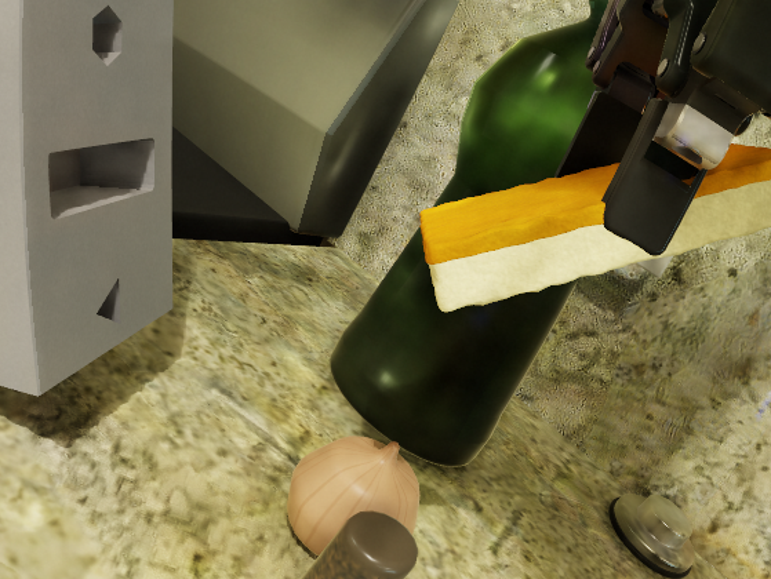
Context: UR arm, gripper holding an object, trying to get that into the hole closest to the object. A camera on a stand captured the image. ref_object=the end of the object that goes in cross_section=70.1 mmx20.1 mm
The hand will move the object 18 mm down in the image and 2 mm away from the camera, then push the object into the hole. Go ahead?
Not yet. That move goes the wrong way. Tilt the object's rear end 19° down in the image and 4° towards the camera, pivoting on its leading end. Move the object 18 mm up in the image and 2 mm away from the camera. Then push it straight in.
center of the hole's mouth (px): (108, 174)
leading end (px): (425, 254)
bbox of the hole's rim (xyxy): [48, 136, 154, 221]
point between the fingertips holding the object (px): (592, 226)
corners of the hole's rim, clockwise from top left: (48, 153), (154, 136), (154, 189), (50, 221)
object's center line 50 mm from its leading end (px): (577, 217)
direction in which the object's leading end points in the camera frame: [-0.93, 0.23, 0.27]
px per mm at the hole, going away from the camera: 1.4
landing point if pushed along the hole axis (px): (100, 220)
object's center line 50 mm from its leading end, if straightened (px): (582, 270)
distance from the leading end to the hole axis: 18 mm
